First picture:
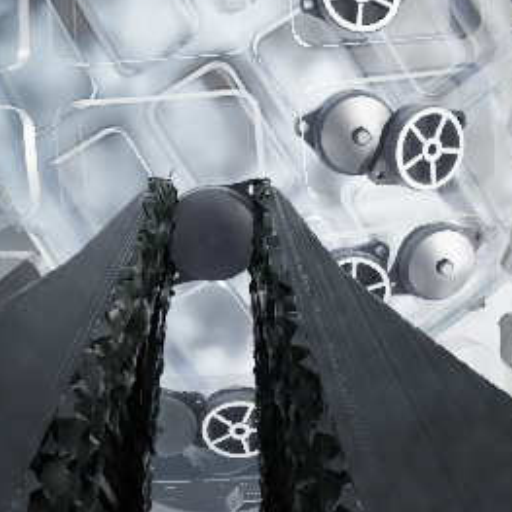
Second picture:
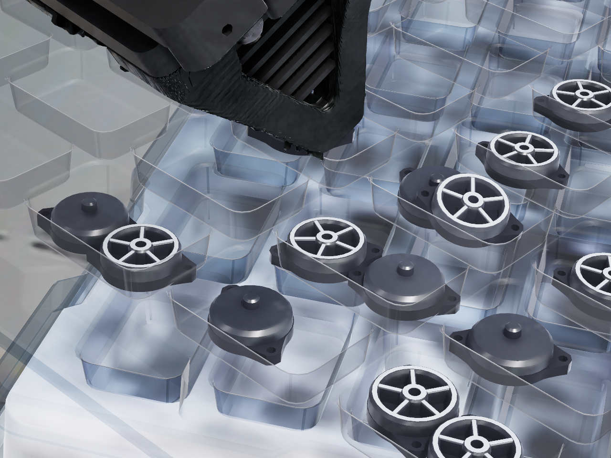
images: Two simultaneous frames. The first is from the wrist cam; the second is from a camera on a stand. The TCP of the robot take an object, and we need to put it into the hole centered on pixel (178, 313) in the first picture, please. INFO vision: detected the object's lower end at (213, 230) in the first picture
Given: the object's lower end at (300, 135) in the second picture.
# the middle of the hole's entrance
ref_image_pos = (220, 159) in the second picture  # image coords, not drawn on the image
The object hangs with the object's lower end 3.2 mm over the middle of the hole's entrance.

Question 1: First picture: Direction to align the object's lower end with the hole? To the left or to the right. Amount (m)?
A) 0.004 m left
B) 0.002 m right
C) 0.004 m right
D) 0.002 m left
A
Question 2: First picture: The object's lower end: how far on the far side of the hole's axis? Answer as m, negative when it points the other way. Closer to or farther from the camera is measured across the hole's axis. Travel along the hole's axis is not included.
-0.020
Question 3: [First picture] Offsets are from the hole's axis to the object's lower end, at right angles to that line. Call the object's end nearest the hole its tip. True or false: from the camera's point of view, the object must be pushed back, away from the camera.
True
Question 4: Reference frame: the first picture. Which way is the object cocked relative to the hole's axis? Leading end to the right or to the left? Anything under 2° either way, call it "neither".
neither
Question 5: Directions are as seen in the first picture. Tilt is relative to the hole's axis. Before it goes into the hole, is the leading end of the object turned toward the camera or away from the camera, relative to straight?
away
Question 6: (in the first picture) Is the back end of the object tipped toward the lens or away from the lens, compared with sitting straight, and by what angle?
Toward the lens, 2.0°
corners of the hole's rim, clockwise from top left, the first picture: (72, 258), (273, 246), (283, 358), (91, 368)
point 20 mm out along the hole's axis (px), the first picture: (170, 356)
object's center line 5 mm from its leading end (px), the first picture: (213, 235)
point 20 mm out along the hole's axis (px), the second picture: (220, 89)
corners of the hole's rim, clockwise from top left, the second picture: (123, 146), (200, 109), (319, 173), (241, 215)
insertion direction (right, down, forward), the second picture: [-0.04, 0.82, 0.57]
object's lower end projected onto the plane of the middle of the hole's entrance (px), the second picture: (299, 146)
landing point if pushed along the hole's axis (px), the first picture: (213, 226)
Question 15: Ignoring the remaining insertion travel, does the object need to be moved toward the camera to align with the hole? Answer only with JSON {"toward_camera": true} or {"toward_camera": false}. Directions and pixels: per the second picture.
{"toward_camera": true}
